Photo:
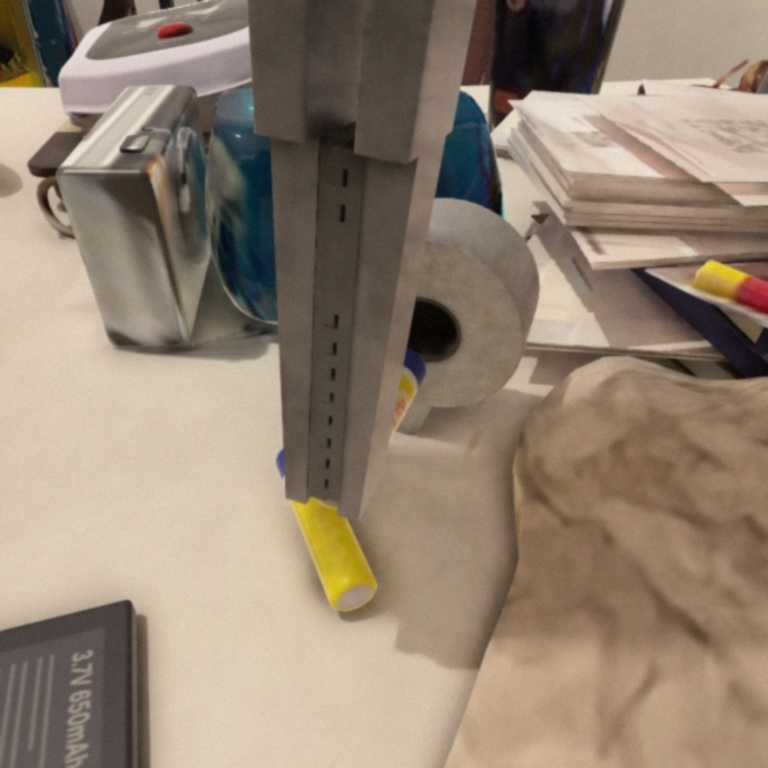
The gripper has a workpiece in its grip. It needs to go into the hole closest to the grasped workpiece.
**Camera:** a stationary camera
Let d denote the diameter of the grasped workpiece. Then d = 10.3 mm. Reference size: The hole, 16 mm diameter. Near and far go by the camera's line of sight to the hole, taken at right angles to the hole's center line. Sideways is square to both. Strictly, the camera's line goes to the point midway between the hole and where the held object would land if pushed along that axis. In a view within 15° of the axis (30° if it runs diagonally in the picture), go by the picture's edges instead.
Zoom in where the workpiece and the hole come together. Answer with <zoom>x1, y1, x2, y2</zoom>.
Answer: <zoom>350, 270, 480, 400</zoom>
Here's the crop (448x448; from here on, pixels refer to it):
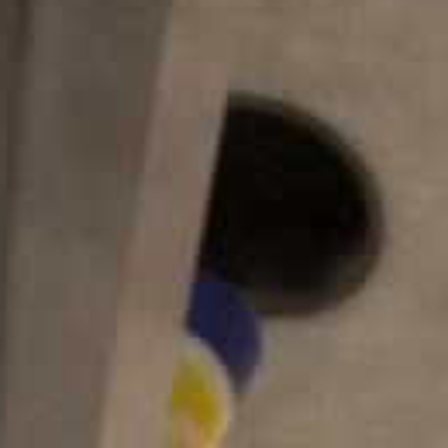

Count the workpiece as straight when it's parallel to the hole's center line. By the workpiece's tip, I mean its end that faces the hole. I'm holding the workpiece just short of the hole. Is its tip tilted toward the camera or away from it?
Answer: Away from the camera.

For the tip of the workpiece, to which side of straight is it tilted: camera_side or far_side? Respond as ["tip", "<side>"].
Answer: ["tip", "far_side"]

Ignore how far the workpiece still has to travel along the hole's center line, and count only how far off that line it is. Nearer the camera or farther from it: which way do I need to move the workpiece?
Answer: Nearer the camera.

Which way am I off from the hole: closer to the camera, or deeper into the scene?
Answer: Deeper into the scene.
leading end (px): [198, 318]
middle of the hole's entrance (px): [255, 210]
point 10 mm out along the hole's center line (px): [211, 289]
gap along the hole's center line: 10.9 mm
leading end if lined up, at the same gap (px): [207, 297]
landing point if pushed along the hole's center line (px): [246, 230]
